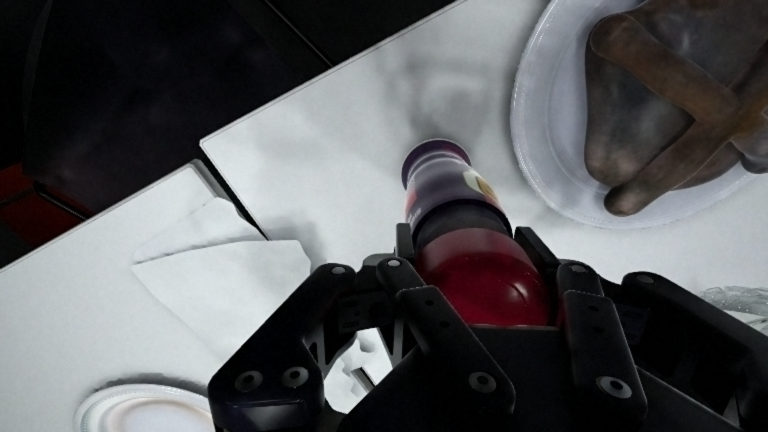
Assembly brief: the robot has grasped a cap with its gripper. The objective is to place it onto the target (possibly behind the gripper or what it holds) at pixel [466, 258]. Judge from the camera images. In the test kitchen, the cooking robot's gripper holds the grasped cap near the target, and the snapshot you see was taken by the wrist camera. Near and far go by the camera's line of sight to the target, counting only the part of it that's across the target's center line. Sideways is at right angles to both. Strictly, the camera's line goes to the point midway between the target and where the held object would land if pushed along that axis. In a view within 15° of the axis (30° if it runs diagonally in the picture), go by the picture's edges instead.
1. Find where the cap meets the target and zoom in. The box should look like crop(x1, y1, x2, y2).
crop(360, 190, 550, 380)
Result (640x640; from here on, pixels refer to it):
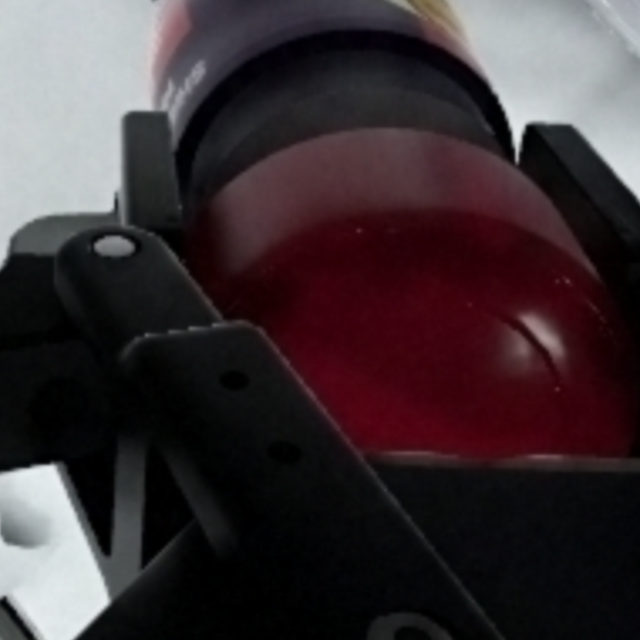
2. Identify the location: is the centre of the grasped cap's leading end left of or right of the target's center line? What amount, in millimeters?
left, 2.1 mm
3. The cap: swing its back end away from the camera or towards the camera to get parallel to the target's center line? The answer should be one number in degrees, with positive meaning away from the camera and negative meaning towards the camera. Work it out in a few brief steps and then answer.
Leading end at (368, 317)
20 mm back along its center line: (402, 420)
If it were straight, that would be at (407, 434)
The difference has a component of 13.3 px towards the camera
At about 7.12 px/mm, that's 13.3 / 7.12 = 1.9 mm
Its back end leans asin(1.9 / 20) = 5° that way, so its leading end points away from the camera
Answer: 5
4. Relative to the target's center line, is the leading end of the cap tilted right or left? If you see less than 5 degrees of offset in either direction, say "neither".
neither
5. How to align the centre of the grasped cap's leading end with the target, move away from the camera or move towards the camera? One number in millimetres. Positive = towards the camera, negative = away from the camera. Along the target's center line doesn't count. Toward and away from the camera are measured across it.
2.6
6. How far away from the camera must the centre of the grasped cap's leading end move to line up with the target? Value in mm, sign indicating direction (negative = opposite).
-2.6
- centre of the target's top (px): (357, 231)
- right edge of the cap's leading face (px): (577, 255)
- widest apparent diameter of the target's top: 329 px
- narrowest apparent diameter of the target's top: 264 px
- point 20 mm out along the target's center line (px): (391, 328)
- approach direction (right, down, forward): [0.00, -0.45, 0.89]
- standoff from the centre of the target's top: 13.8 mm
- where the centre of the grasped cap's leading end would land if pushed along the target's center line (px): (347, 251)
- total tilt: 5 degrees
